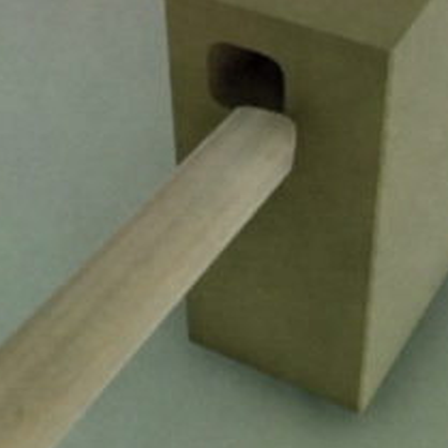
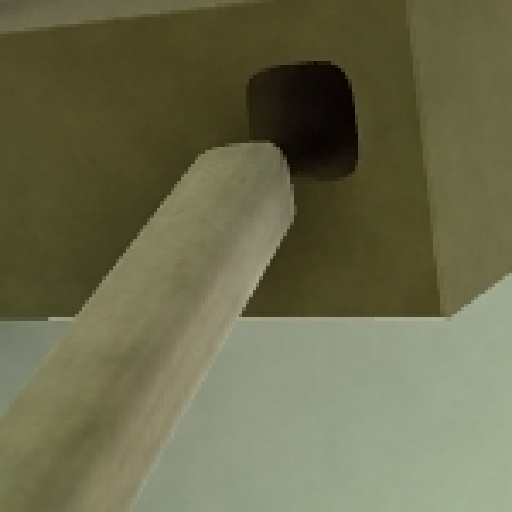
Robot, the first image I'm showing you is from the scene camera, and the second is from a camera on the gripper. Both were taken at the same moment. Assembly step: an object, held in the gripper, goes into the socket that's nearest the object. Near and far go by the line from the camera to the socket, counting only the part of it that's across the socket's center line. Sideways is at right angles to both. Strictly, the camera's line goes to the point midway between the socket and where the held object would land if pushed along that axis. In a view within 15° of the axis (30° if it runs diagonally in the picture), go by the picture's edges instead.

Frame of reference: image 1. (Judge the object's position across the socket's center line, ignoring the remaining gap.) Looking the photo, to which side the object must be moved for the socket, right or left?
Left
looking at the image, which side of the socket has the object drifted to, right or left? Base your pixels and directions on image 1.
right
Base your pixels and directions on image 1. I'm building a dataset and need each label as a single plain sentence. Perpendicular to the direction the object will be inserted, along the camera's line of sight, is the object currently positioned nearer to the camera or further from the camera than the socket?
It is positioned further from the camera.
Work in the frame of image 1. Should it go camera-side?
Yes.
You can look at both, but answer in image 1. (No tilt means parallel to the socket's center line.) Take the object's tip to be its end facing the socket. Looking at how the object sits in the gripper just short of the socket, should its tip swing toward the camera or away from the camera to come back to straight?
Its tip should swing 17° toward the camera.
